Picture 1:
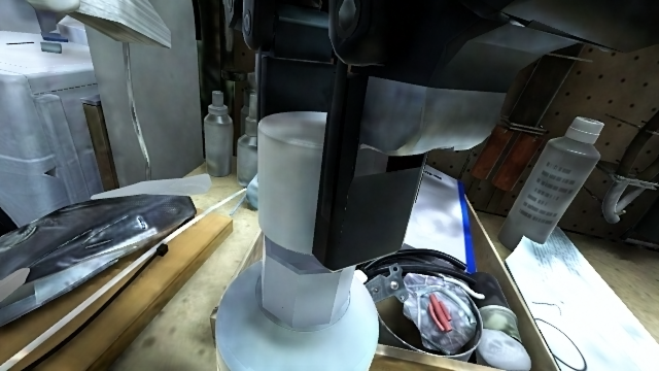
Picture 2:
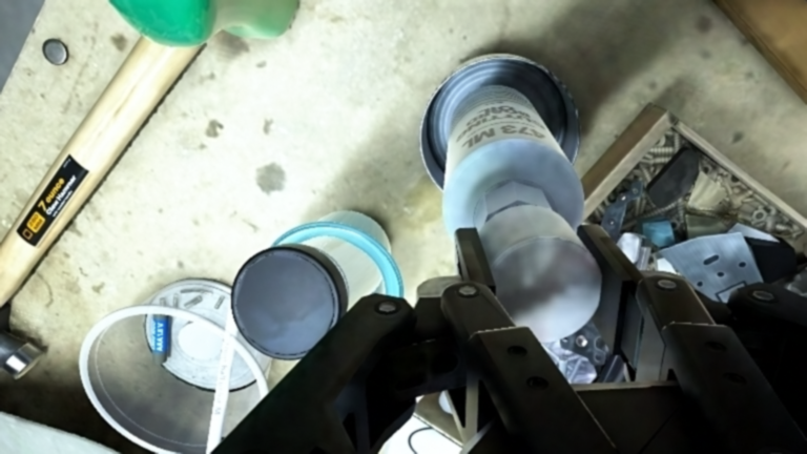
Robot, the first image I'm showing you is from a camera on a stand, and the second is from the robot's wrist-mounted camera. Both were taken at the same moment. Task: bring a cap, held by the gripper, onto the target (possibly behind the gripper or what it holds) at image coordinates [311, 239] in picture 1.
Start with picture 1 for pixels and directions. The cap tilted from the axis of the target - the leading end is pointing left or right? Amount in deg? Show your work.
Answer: Leading end at [319, 219]
10 mm back along its center line: [322, 185]
If it were straight, that would be at [325, 187]
The difference has a component of 2.3 px left
At about 3.93 px/mm, that's 2.3 / 3.93 = 0.6 mm
Its back end leans asin(0.6 / 10) = 3° that way, so its leading end points right
Answer: 3° right

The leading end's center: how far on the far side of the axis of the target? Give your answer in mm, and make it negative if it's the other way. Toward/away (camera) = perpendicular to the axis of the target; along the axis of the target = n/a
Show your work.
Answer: Picture 1: leading end at [319, 219], target at [311, 239]
Picture 2: leading end at [523, 253], target at [520, 240]
Let g be the gap along the axis, d the offset away from picture 1's camera, and s the offset to the right in picture 1
s ≈ 1.3 mm
In picture 1 it looks 5.6 mm out along the axis: 0.77 g + 0.63 d - 0.01 s = 5.6
In picture 2 it looks 0.1 mm across the axis (right is positive): 0.68 d - 0.74 s = 0.1
Solving: g = 6.0 mm, d = 1.6 mm
Answer: 1.6

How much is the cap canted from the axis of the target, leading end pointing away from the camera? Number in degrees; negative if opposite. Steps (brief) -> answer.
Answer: Leading end at [319, 219]
10 mm back along its center line: [322, 185]
If it were straight, that would be at [325, 187]
The difference has a component of 1.5 px away from the camera
At about 1.91 px/mm, that's 1.5 / 1.91 = 0.8 mm
Its back end leans asin(0.8 / 10) = 5° that way, so its leading end points towards the camera
Answer: -5

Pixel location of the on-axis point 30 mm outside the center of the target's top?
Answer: [327, 136]

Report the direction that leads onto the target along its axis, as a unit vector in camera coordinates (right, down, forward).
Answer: [-0.15, 0.86, 0.48]

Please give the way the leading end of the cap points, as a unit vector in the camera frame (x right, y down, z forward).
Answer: [-0.10, 0.91, 0.41]

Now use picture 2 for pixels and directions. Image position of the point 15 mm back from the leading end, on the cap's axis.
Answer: [534, 275]

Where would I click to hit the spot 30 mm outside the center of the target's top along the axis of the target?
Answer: [530, 284]

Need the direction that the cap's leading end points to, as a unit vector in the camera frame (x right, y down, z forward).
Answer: [0.00, -0.37, 0.93]

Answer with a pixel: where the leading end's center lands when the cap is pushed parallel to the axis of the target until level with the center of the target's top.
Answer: [521, 246]

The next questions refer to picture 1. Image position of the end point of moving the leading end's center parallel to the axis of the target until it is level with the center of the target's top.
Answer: [316, 236]
